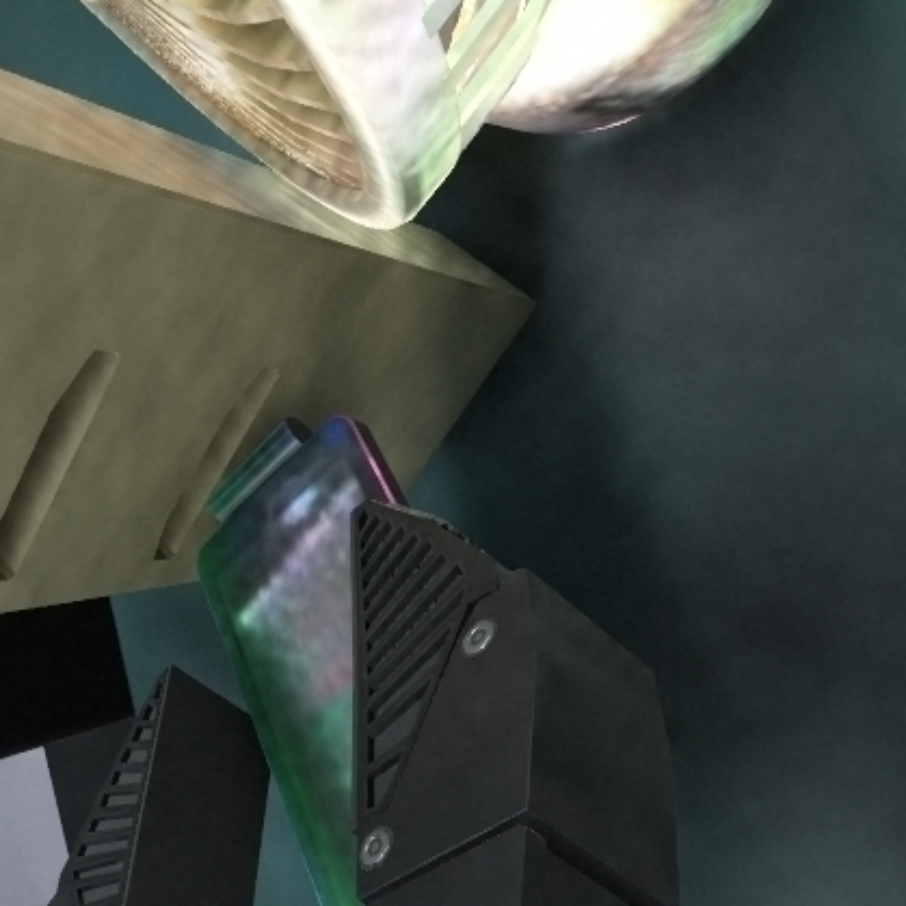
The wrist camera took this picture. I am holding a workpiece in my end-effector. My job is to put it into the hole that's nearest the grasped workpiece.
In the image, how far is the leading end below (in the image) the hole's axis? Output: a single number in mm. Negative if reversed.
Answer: -8.5
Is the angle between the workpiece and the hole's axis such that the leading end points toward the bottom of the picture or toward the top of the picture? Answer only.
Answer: up
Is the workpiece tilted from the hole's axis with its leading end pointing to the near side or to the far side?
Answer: far side
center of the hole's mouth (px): (209, 470)
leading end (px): (255, 458)
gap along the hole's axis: 6.0 mm
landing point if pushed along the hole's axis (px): (237, 442)
